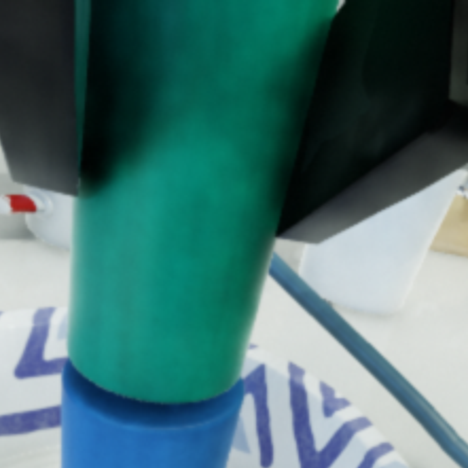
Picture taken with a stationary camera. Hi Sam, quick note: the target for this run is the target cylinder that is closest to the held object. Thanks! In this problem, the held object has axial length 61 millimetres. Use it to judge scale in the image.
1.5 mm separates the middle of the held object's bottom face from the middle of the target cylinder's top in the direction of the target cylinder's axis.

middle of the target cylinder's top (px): [160, 371]
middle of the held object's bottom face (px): [159, 355]
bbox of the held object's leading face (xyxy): [66, 315, 241, 406]
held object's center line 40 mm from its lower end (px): [199, 95]
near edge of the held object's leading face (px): [152, 405]
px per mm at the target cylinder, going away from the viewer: 3.3
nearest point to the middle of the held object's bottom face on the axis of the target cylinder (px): [161, 364]
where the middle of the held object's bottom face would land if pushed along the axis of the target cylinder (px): [158, 363]
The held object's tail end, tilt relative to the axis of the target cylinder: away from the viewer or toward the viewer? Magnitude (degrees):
0 deg
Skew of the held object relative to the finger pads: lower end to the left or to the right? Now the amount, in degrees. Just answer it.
0 deg
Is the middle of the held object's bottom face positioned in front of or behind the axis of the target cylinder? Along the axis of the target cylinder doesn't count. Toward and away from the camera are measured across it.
behind
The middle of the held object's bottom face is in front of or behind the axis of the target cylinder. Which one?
behind
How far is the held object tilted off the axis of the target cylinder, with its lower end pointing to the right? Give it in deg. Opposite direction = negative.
-1
